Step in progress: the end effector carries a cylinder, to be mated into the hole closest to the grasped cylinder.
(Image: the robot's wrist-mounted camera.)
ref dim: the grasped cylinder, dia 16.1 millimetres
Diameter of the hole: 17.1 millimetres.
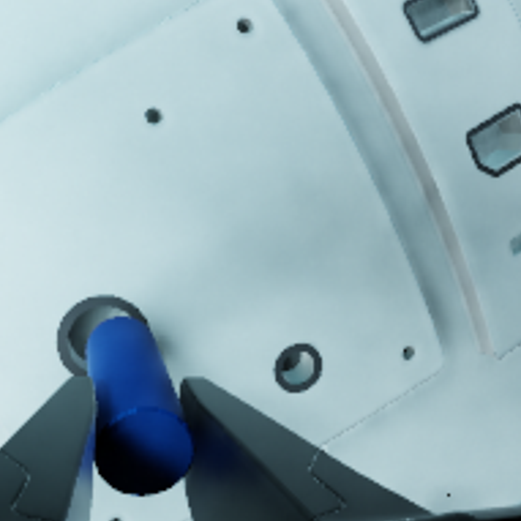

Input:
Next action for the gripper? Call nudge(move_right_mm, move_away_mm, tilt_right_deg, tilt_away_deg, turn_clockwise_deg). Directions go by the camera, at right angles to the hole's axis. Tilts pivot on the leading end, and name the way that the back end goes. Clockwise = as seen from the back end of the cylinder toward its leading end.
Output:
nudge(-3.6, -1.5, 0, -2, 0)
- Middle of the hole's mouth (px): (104, 341)
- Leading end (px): (121, 349)
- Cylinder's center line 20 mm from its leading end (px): (128, 382)
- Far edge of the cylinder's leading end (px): (126, 381)
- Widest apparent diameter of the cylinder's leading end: 70 px
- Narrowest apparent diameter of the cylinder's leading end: 65 px
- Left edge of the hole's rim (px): (67, 348)
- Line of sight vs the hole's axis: 17°
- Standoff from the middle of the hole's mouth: 3 mm
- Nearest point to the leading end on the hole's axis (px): (104, 345)
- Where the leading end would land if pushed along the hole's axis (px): (120, 344)
